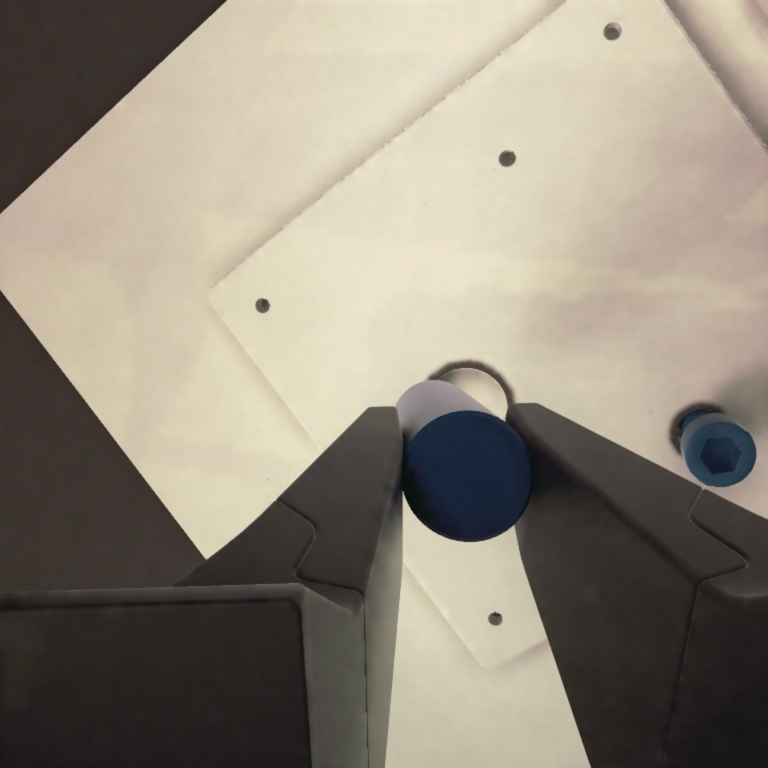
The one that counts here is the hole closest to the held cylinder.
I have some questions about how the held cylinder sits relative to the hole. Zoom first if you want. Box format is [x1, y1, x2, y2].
[170, 230, 580, 640]
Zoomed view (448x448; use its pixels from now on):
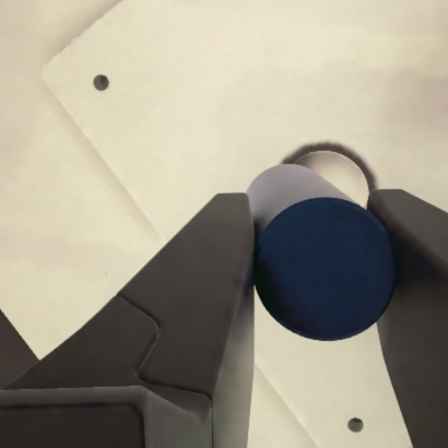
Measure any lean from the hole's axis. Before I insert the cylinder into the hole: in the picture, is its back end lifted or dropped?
Lifted
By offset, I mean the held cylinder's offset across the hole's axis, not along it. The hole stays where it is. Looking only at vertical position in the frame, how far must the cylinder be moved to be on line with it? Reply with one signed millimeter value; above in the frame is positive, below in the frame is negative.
-5 mm
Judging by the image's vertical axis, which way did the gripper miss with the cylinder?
Up
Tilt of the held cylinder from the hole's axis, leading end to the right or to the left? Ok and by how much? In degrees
12 deg left
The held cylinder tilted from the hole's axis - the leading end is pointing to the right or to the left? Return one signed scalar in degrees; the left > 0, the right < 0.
+12
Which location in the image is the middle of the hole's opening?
(323, 195)
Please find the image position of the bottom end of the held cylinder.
(289, 211)
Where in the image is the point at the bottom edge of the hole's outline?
(322, 238)
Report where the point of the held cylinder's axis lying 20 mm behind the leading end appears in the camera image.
(301, 229)
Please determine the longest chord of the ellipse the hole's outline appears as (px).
90
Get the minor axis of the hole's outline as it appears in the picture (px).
86
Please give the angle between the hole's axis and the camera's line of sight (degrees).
15
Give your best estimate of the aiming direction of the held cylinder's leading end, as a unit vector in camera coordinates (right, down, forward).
[-0.02, -0.08, 1.00]
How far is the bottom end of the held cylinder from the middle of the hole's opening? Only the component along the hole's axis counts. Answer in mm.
Unclear from nearly end-on: about 17 to 35 mm. A look from the side would help.
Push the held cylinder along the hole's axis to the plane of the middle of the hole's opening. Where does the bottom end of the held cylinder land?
(309, 169)
